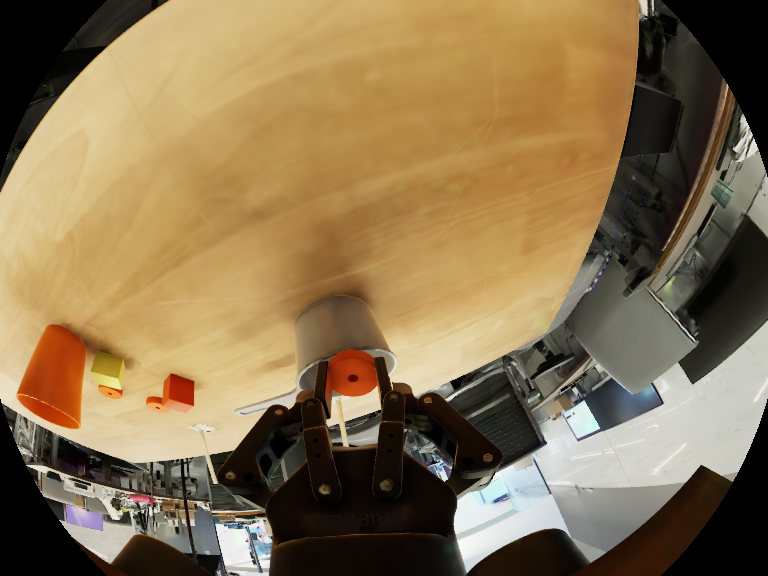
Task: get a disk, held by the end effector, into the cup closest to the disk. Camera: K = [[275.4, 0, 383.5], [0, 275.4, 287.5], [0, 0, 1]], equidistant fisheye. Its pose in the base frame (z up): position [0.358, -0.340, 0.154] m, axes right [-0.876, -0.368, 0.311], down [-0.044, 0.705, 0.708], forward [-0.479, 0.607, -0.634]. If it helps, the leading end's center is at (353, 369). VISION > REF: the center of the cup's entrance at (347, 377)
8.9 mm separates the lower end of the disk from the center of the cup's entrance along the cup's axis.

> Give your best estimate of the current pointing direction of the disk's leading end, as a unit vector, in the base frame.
[-0.32, 0.32, -0.89]

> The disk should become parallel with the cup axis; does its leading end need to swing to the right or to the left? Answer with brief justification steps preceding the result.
Leading end at (353, 369)
10 mm back along its center line: (353, 378)
If it were straight, that would be at (356, 382)
The difference has a component of 2.4 px to the left
At about 1.44 px/mm, that's 2.4 / 1.44 = 1.7 mm
Its tail end leans asin(1.7 / 10) = 10° that way, so its leading end points to the right
Answer: left

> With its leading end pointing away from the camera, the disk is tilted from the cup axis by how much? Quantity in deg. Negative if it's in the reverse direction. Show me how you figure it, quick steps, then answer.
If it were straight, the disk would be seen about 65° from end-on
It's seen about 40° from end-on
Its tail end leans 65 - 40 = 25° nearer to the camera, so its leading end points further from the camera
Answer: 25

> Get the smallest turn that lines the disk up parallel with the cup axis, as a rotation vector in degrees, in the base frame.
[-19, -19, 0]

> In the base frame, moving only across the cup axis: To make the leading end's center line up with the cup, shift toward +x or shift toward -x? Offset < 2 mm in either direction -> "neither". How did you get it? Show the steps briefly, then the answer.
Move to the right ≈ -5.3 mm, along [-0.92, -0.40, 0.00]
Move further from the camera ≈ 29.6 mm, along [-0.40, 0.92, 0.00]
x: -5.3 × -0.92 + 29.6 × -0.4 = -7.0 mm
Answer: -x

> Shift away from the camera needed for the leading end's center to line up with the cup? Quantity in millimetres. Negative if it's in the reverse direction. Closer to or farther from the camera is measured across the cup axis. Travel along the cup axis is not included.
29.6

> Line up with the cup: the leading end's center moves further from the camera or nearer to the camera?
further

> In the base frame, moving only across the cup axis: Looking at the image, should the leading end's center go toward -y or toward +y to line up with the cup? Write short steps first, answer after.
Move to the right ≈ -5.3 mm, along [-0.92, -0.40, 0.00]
Move further from the camera ≈ 29.6 mm, along [-0.40, 0.92, 0.00]
y: -5.3 × -0.4 + 29.6 × 0.92 = 29.4 mm
Answer: +y
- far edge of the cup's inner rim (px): (353, 393)
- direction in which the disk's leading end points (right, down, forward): [-0.11, -0.39, 0.92]
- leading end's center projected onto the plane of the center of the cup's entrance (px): (349, 359)
